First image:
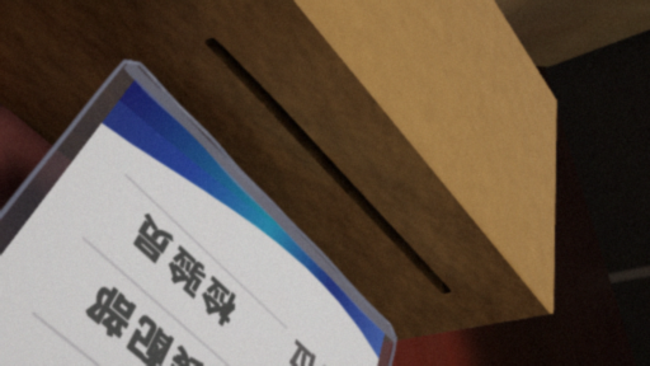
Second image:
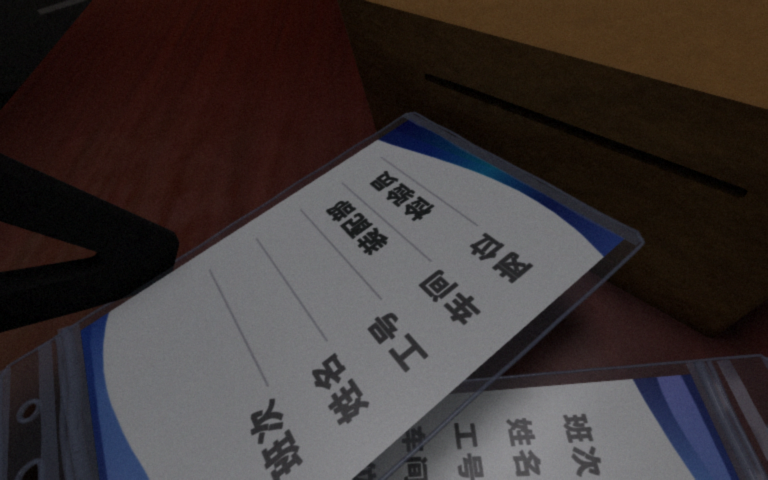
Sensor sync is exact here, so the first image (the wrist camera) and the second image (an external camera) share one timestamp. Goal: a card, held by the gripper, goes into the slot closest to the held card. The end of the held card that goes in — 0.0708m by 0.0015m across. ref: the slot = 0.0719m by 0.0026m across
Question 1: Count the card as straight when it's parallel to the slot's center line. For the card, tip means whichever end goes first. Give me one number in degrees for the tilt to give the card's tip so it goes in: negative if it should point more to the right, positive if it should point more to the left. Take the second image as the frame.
+8.6°
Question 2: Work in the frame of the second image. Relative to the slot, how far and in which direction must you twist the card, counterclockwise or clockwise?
Twist it 5.0° clockwise.
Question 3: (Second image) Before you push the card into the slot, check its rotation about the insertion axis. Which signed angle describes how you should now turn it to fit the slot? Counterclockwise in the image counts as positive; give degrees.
-5.0°
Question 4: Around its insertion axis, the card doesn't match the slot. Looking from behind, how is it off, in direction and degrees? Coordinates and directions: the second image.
Counter-clockwise by 5.0°
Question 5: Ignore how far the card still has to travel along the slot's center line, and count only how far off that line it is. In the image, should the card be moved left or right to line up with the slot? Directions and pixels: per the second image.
Right
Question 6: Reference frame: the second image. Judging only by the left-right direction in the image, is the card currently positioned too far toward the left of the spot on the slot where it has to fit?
Yes
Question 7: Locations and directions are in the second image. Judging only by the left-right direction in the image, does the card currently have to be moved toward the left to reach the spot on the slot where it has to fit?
No
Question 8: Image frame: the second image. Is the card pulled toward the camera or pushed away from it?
pushed
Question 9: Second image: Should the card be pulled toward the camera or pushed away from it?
pulled
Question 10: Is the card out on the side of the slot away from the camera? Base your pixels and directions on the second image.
Yes
